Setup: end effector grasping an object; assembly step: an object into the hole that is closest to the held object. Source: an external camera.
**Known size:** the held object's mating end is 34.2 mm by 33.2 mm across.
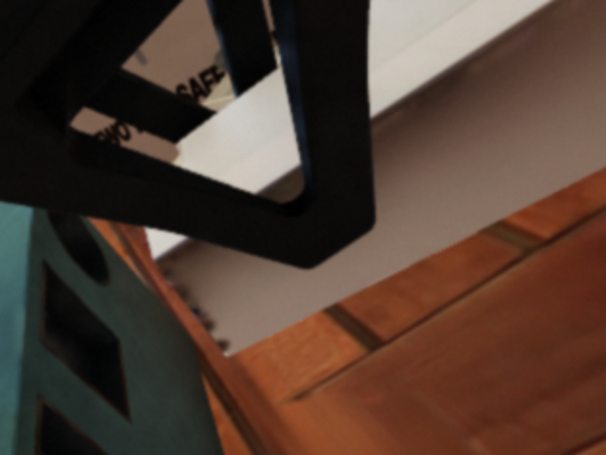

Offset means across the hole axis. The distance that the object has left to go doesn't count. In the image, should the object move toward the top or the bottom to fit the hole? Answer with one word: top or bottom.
bottom
